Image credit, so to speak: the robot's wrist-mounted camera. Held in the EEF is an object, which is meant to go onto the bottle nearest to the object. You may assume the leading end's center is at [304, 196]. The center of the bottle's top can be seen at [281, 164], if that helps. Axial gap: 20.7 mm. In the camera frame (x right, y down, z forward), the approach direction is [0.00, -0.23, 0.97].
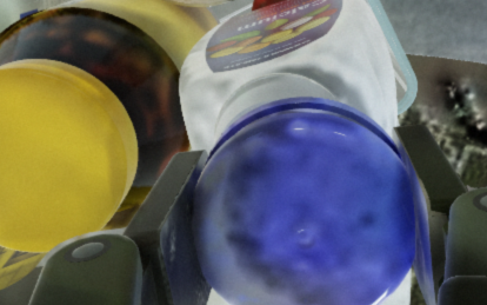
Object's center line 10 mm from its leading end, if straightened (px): [305, 221]
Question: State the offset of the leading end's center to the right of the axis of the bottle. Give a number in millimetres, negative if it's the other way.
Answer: 5.1
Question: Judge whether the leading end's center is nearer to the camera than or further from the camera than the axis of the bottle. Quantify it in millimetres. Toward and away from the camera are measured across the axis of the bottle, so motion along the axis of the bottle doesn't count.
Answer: 2.1 mm nearer
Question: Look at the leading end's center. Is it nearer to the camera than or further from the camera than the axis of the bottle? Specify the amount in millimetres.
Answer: 2.1 mm nearer
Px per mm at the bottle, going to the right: 4.4
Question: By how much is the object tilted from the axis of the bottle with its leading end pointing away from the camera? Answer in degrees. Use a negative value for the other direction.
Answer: -1
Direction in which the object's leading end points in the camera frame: [0.00, -0.25, 0.97]
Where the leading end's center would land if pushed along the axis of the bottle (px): [304, 156]
